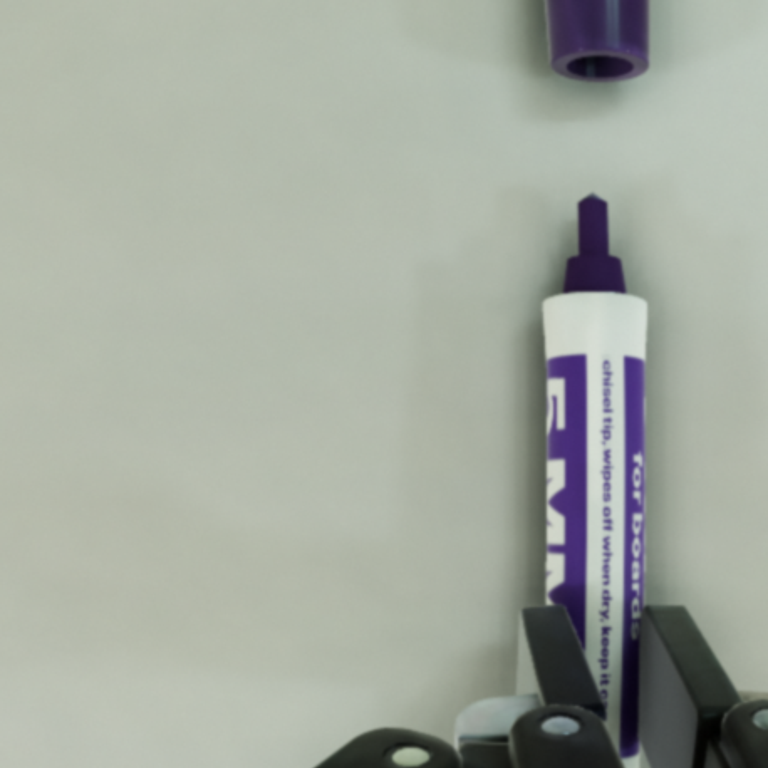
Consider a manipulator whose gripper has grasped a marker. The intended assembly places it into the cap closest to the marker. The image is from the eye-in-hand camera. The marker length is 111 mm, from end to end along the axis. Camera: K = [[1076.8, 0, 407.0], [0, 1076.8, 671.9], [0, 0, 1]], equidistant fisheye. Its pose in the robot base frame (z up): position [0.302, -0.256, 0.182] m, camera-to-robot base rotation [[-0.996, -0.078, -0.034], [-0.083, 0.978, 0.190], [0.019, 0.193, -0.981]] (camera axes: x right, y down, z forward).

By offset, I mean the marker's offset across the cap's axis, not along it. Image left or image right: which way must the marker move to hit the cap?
Image right
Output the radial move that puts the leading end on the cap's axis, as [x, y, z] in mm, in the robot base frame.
[-1.3, -0.1, 2.7]
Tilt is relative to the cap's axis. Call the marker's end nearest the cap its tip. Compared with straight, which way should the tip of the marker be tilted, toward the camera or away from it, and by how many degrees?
Toward the camera, 3.8°
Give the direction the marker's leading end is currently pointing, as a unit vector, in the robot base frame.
[0.08, -1.00, -0.05]
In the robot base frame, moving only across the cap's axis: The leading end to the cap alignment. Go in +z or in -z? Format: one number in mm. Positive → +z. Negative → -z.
2.7
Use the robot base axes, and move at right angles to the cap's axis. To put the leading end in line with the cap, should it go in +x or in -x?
-x
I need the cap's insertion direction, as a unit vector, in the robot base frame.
[0.09, -1.00, 0.01]
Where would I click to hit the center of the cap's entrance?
(599, 67)
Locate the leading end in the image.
(592, 192)
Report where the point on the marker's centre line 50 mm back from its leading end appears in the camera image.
(596, 489)
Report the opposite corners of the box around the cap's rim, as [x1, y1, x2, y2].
[566, 55, 633, 77]
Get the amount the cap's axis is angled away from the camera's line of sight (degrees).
69.7°
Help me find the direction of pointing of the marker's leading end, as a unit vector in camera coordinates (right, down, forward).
[0.00, -0.99, -0.14]
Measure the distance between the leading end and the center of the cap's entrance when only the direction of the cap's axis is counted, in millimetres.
21.9 mm
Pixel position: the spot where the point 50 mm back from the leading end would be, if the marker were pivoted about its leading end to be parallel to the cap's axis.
(593, 488)
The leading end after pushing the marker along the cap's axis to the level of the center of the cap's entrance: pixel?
(589, 71)
